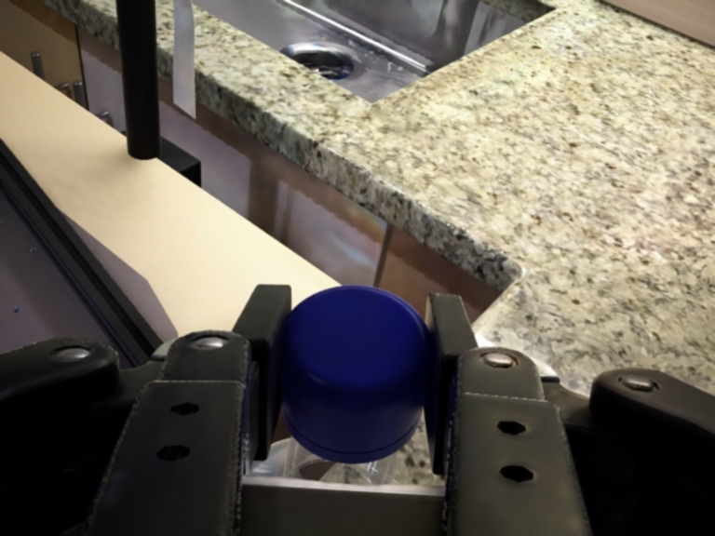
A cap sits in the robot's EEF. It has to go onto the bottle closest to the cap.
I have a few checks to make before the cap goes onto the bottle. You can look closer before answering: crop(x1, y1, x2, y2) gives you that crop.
crop(240, 276, 500, 536)
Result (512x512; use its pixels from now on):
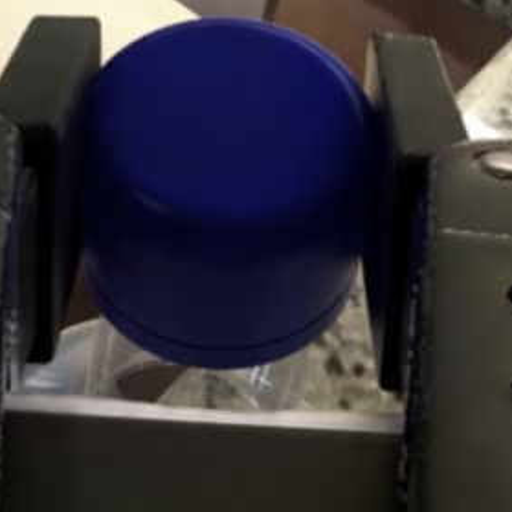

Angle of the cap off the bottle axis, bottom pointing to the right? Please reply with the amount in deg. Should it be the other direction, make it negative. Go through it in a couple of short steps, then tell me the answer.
Bottom at (220, 247)
20 mm back along its center line: (226, 127)
If it were straight, that would be at (248, 128)
The difference has a component of 21.6 px to the left
At about 10.25 px/mm, that's 21.6 / 10.25 = 2.1 mm
Its upper end leans asin(2.1 / 20) = 6° that way, so its bottom points to the right
So: +6

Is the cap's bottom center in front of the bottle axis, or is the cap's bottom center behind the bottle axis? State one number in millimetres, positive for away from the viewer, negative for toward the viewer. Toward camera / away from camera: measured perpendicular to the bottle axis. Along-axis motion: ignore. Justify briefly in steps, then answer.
Bottom at (220, 247), bottle at (201, 352)
Gap along the axis ≈ 17.2 mm
Pushed straight on, it lands at (199, 332)
Its miss has a component of 18.5 px away from the viewer
Scale that way ≈ 7.58 px/mm
Offset = 18.5 / 7.58 = 2.4 mm
So: +2.4
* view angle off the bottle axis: 31 degrees
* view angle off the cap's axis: 35 degrees
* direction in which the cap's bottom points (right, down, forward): [-0.04, 0.72, 0.69]
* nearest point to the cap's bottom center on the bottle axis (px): (222, 267)
